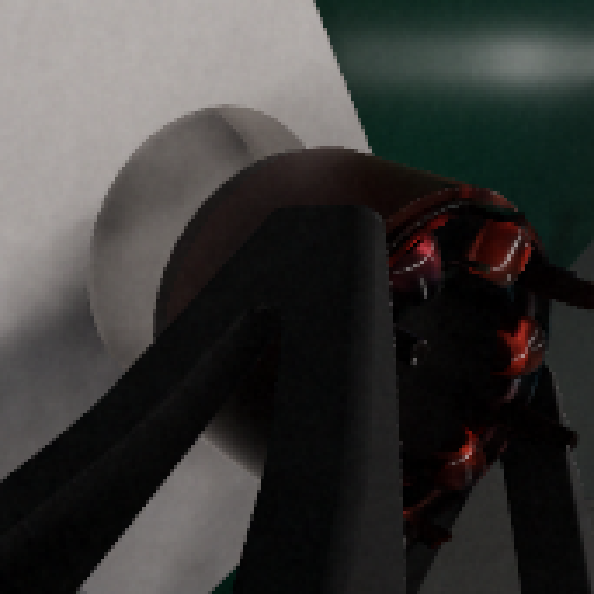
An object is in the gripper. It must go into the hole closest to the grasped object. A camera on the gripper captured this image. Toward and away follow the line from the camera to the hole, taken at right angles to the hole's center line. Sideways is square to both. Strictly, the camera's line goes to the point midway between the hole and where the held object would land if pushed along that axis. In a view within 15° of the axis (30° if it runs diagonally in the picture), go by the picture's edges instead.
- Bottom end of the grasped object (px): [284, 297]
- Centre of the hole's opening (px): [220, 256]
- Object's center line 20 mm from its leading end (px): [377, 344]
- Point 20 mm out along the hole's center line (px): [302, 284]
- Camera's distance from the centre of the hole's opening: 15.0 cm
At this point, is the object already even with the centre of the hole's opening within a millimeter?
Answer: No
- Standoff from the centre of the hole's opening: 17.3 mm
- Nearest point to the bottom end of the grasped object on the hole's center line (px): [289, 280]
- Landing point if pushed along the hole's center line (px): [214, 272]
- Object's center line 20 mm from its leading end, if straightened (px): [381, 332]
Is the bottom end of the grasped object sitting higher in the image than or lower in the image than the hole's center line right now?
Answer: Lower
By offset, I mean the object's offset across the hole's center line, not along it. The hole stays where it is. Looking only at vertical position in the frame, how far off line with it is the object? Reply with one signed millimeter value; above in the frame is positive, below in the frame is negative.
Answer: -2.8 mm
